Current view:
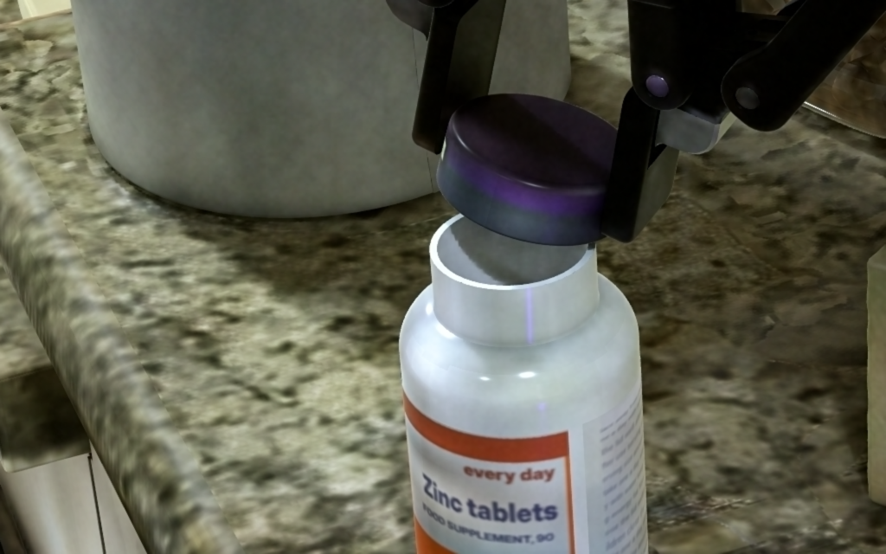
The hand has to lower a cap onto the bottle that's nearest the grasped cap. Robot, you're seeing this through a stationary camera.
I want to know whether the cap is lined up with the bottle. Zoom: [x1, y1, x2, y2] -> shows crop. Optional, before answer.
[300, 40, 660, 400]
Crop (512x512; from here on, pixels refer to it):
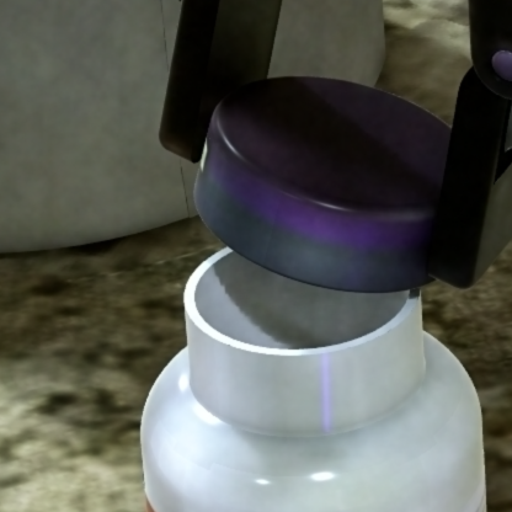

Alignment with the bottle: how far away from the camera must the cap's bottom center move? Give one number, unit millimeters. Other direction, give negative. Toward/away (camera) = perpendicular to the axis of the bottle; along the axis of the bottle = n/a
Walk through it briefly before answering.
Bottom at [326, 221], bottle at [302, 290]
Gap along the axis ≈ 5.8 mm
Pushed straight on, it lands at [328, 256]
Its miss has a component of 32.7 px further from the camera
Scale that way ≈ 3.65 px/mm
Offset = 32.7 / 3.65 = 9.0 mm
Final answer: -9.0

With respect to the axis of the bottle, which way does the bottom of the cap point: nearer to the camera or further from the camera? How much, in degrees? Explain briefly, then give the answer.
If it were straight, the cap would be seen about 59° from end-on
It's seen about 61° from end-on
Its top leans 61 - 59 = 2° further from the camera, so its bottom points nearer to the camera
Final answer: Nearer, 2°

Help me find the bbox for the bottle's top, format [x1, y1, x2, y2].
[184, 228, 420, 355]

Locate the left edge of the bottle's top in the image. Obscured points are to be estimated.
[182, 298]

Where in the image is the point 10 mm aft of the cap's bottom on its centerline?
[341, 162]

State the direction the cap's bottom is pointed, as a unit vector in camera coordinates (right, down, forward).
[-0.21, 0.84, 0.51]

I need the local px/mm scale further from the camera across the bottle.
3.7

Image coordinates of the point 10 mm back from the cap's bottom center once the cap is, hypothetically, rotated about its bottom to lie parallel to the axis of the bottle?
[322, 162]
